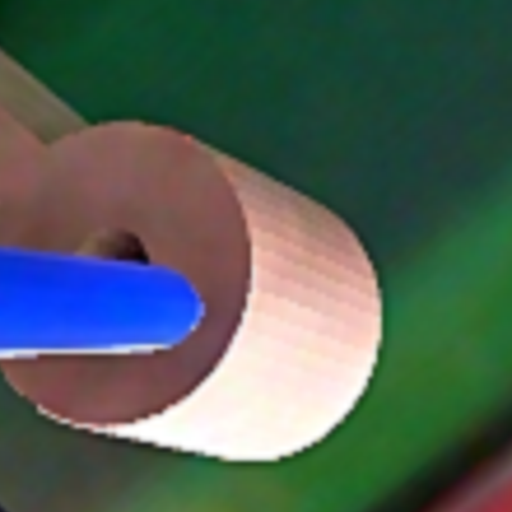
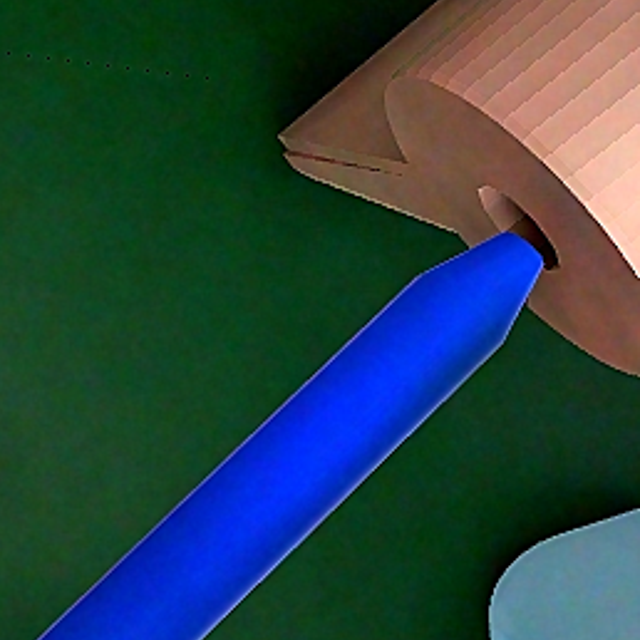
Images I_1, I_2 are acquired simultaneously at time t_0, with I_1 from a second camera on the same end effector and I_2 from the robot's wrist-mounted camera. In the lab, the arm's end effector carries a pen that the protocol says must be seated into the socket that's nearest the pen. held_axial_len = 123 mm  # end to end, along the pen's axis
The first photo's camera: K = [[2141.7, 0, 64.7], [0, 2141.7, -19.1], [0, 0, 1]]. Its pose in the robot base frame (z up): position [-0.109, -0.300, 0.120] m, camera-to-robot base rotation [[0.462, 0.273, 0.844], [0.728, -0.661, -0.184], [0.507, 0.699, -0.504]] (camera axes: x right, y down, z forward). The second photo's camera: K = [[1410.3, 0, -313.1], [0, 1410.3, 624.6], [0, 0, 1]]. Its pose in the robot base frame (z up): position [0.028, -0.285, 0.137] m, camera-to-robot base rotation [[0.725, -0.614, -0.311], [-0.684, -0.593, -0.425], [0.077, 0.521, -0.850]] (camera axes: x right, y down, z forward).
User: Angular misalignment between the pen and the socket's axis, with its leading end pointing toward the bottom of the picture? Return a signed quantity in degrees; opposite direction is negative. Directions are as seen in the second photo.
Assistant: -7
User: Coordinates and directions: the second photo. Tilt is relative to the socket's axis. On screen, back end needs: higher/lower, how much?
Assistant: Higher, 7°
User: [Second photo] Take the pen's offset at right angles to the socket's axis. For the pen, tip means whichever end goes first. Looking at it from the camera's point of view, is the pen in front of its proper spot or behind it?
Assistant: front
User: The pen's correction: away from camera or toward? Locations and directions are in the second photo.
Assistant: Away from the camera.
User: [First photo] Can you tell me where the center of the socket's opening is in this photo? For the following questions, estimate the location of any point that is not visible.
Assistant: (110, 271)
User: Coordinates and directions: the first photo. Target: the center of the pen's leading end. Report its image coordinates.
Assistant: (185, 308)
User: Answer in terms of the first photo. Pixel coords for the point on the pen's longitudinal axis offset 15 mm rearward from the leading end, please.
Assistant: (99, 305)
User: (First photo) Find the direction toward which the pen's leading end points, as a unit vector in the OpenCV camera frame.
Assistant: [0.49, 0.15, 0.86]
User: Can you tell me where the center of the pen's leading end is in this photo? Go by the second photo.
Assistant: (522, 247)
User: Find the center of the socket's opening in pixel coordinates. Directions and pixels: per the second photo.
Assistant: (518, 228)
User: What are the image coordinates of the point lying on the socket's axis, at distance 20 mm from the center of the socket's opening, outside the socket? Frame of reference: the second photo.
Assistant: (266, 423)
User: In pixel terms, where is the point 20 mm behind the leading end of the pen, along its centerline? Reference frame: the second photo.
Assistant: (276, 486)
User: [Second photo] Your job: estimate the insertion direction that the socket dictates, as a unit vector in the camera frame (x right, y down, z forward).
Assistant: [0.73, -0.61, -0.31]
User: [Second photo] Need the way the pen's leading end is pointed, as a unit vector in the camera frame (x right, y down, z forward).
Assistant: [0.64, -0.71, -0.28]
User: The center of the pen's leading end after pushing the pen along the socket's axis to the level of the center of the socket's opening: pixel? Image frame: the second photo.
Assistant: (565, 215)
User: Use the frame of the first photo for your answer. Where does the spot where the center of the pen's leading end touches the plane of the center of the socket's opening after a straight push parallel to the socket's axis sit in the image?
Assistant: (200, 313)
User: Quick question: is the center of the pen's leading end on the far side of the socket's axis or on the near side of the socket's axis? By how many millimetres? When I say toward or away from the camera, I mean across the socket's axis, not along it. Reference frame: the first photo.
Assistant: Near side, 9 mm
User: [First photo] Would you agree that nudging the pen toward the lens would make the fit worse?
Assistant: Yes
